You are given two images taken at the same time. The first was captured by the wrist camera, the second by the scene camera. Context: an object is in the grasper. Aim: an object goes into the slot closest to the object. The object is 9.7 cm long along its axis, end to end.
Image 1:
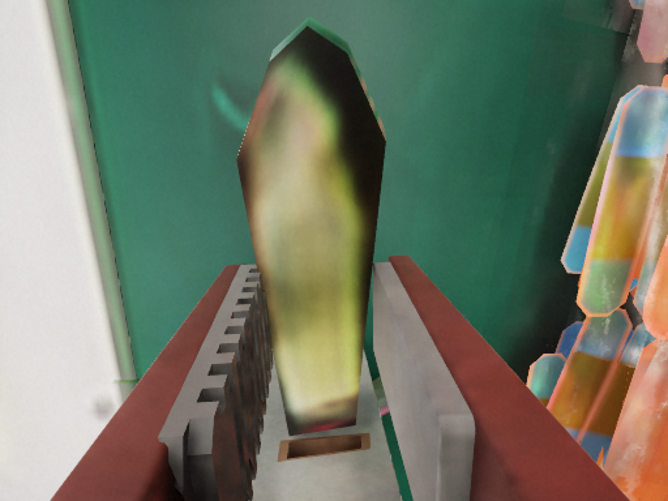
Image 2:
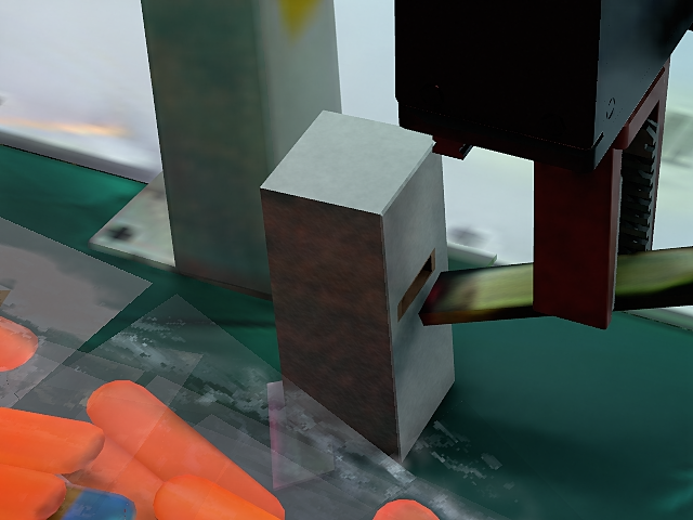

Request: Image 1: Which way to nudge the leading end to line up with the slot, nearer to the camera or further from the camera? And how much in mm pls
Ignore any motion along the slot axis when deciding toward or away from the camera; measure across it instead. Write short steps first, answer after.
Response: Image 1: leading end at (322, 424), slot at (325, 446)
Image 2: leading end at (430, 298), slot at (416, 284)
Let g be the gap along the axis, d the offset away from image 1's camera, and s the offset to the right in image 1
s ≈ -0.2 mm
In image 1 it looks 5.3 mm out along the axis: 0.69 g + 0.72 d = 5.3
In image 2 it looks 2.8 mm across the axis (down is positive): 0.76 d + 0.65 s = 2.8
Solving: g = 3.7 mm, d = 3.9 mm
=> 3.9 mm nearer
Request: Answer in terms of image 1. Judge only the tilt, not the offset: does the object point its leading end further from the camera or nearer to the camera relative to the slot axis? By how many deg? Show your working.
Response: If it were straight, the object would be seen about 46° from end-on
It's seen about 25° from end-on
Its back end leans 46 - 25 = 21° nearer to the camera, so its leading end points further from the camera
=> 21° further
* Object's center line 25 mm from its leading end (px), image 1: (319, 374)
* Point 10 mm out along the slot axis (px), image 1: (323, 416)
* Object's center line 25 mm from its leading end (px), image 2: (512, 290)
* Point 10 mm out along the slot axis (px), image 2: (451, 292)
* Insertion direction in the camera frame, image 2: [-0.90, -0.21, 0.38]
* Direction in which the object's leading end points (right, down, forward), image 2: [-0.82, 0.09, 0.57]
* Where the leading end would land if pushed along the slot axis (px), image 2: (417, 295)
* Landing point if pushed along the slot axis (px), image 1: (323, 435)
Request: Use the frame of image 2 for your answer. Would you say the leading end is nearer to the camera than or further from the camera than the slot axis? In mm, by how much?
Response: 2.7 mm further
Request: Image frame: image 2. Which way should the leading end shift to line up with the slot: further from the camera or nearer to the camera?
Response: Nearer
